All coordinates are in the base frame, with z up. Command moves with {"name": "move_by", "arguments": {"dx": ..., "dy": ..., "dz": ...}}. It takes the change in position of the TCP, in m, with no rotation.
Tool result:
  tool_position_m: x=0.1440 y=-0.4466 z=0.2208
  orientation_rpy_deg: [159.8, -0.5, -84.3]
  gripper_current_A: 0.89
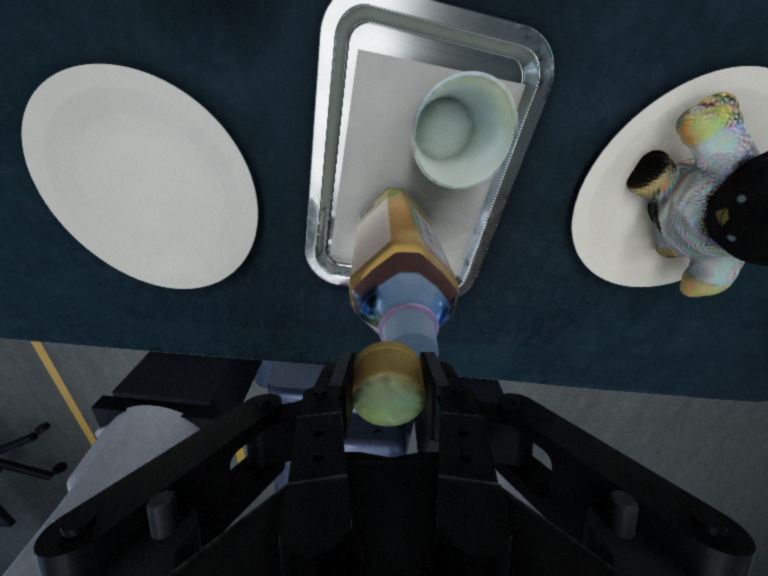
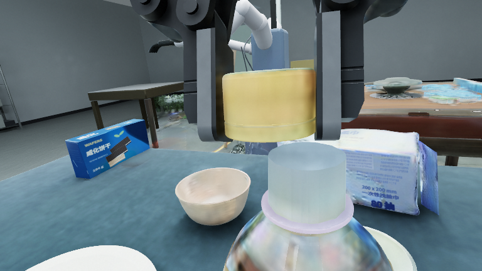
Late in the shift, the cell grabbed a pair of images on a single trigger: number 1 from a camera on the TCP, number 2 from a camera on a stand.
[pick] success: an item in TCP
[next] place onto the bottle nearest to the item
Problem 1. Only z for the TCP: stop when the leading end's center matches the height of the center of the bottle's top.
{"name": "move_by", "arguments": {"dx": 0.0000, "dy": 0.0000, "dz": -0.0089}}

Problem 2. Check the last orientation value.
[159.8, -0.5, -84.3]
